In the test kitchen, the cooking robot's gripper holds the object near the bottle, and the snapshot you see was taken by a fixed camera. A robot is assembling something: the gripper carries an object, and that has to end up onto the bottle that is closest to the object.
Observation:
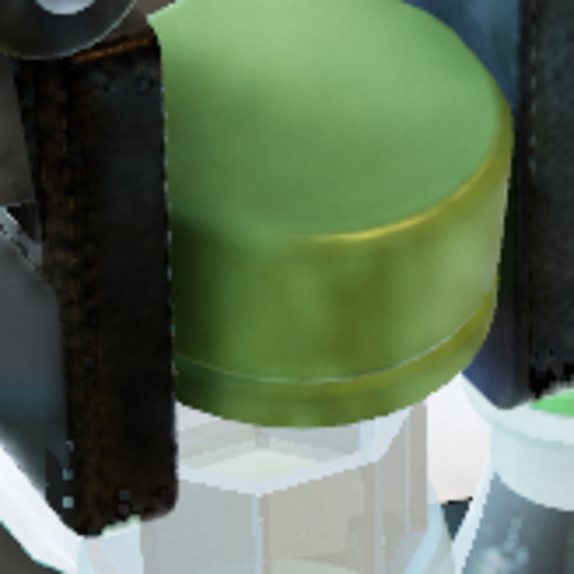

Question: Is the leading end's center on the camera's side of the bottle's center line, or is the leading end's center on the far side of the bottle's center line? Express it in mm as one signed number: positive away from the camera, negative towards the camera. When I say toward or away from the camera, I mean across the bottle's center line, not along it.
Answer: 4.0
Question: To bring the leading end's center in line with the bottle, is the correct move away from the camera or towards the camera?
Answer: Towards
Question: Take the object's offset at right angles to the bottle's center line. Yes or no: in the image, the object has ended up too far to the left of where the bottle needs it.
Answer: No
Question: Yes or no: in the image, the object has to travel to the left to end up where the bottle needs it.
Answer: Yes
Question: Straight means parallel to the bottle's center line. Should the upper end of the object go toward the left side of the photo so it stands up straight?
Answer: Yes
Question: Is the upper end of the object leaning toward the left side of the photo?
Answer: No
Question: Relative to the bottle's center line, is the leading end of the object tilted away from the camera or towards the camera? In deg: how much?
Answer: Away, 7.2 degrees
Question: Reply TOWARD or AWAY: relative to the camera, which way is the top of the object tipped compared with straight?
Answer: TOWARD
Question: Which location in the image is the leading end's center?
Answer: [289, 286]
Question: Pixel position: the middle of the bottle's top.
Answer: [256, 390]
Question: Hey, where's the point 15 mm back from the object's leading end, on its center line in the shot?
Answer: [301, 113]
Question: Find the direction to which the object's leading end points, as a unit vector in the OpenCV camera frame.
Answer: [-0.09, 0.75, 0.65]
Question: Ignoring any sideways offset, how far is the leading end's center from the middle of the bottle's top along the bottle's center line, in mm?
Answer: 5.5 mm
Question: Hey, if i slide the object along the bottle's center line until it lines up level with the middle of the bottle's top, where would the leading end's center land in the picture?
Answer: [292, 353]
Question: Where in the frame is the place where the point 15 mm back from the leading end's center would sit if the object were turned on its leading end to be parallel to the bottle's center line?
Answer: [281, 96]
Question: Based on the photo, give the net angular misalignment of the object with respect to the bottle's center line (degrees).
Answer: 8.6 degrees
